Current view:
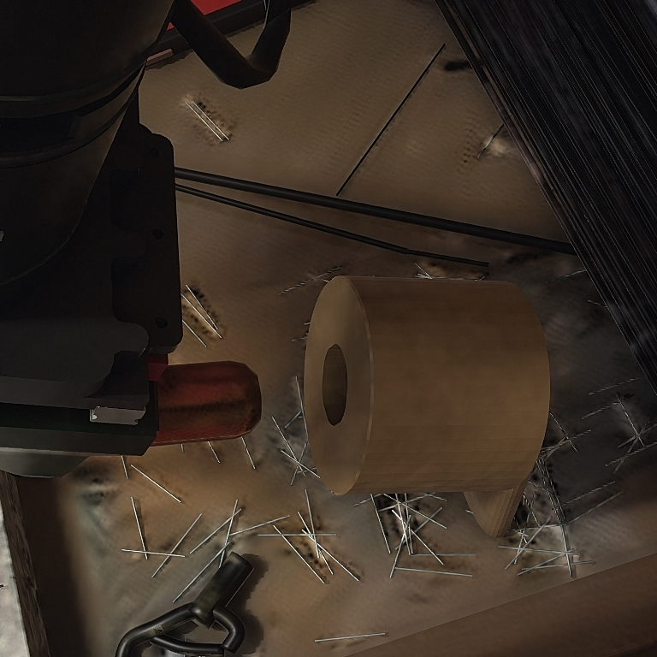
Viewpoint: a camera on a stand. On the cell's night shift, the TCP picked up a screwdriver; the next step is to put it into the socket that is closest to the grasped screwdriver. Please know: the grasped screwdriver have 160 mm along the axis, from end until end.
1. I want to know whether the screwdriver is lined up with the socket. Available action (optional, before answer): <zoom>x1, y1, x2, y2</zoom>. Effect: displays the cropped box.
<zoom>110, 260, 360, 510</zoom>
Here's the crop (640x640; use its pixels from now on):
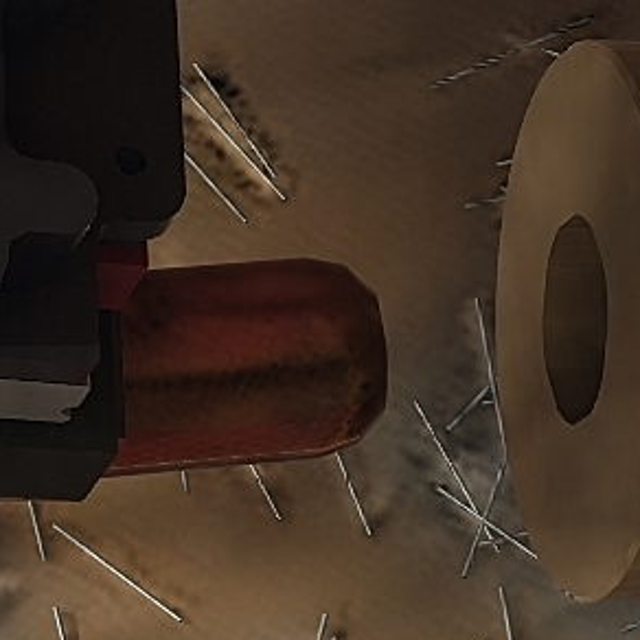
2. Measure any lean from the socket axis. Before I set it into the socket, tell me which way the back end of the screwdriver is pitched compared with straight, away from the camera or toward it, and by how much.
Away from the camera by 9°
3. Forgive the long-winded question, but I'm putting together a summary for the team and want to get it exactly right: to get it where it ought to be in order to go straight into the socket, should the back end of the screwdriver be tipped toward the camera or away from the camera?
Toward
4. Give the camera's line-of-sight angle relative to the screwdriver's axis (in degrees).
84°
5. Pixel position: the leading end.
(388, 351)
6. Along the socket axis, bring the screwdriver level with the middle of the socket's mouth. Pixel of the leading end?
(549, 351)
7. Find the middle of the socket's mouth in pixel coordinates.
(574, 319)
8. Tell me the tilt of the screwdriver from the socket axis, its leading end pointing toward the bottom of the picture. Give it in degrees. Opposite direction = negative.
-5
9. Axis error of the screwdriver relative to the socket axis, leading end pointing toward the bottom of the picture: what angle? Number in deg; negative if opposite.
-5
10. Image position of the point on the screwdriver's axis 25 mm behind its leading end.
(144, 372)
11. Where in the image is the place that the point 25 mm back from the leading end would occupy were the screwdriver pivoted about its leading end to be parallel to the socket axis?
(147, 351)
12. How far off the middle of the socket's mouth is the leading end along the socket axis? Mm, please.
18 mm
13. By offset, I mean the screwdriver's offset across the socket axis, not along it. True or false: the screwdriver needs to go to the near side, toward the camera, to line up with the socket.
True
